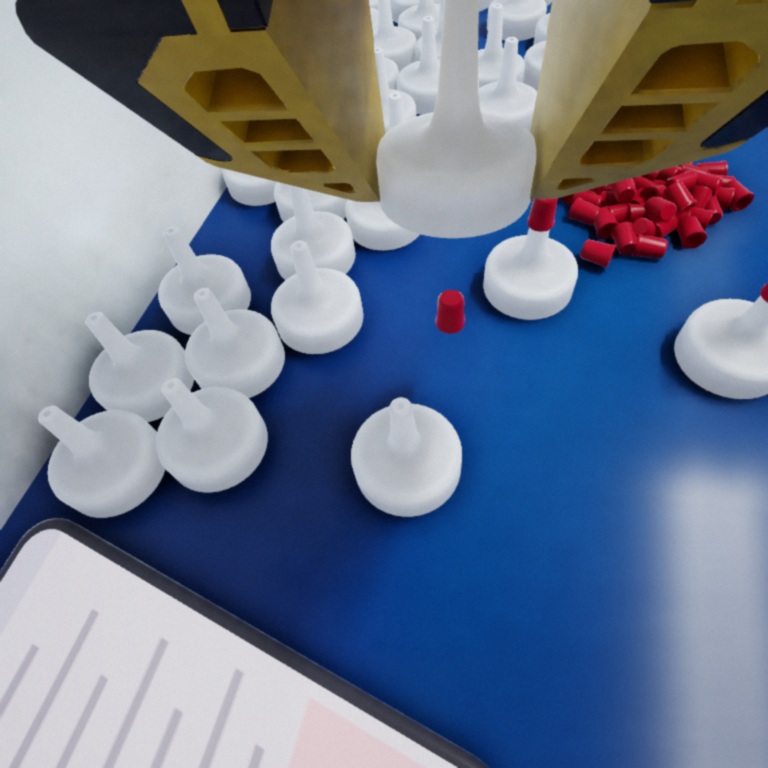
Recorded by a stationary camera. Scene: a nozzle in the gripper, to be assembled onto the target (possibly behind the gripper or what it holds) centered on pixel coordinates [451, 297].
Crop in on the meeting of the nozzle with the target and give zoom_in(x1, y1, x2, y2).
zoom_in(260, 10, 680, 430)
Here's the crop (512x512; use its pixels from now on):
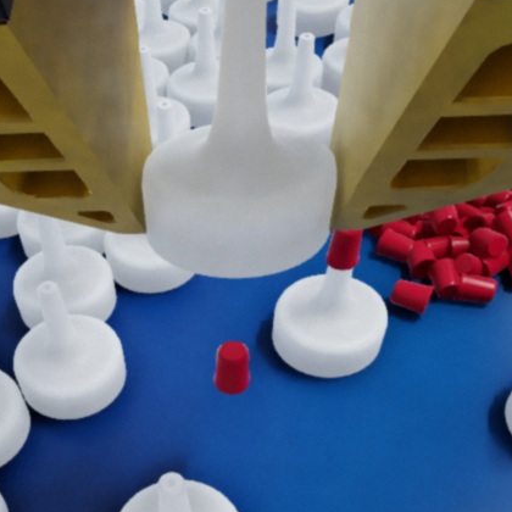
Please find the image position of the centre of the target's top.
[232, 350]
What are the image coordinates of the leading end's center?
[236, 225]
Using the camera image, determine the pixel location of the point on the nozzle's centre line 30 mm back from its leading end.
[243, 26]
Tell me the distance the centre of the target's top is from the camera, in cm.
14.3 cm
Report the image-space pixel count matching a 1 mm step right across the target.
4.5
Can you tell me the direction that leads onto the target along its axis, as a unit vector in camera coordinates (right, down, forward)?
[0.09, 0.54, 0.84]
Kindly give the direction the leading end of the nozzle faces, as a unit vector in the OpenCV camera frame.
[0.07, 0.65, 0.76]
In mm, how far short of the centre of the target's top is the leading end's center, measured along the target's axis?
34.0 mm
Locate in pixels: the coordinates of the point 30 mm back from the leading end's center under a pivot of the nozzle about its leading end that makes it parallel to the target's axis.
[241, 38]
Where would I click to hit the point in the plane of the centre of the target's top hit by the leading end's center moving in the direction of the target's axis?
[232, 355]
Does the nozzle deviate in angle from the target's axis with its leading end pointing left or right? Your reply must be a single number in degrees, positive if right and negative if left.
0
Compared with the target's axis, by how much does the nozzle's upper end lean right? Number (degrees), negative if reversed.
0
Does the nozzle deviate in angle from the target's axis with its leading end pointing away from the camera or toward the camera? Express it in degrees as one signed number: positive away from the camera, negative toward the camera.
-8
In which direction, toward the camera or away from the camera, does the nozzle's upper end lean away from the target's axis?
Away
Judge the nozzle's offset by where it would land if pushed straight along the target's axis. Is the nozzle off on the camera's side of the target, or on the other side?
the camera's side
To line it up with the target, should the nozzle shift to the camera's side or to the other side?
the other side
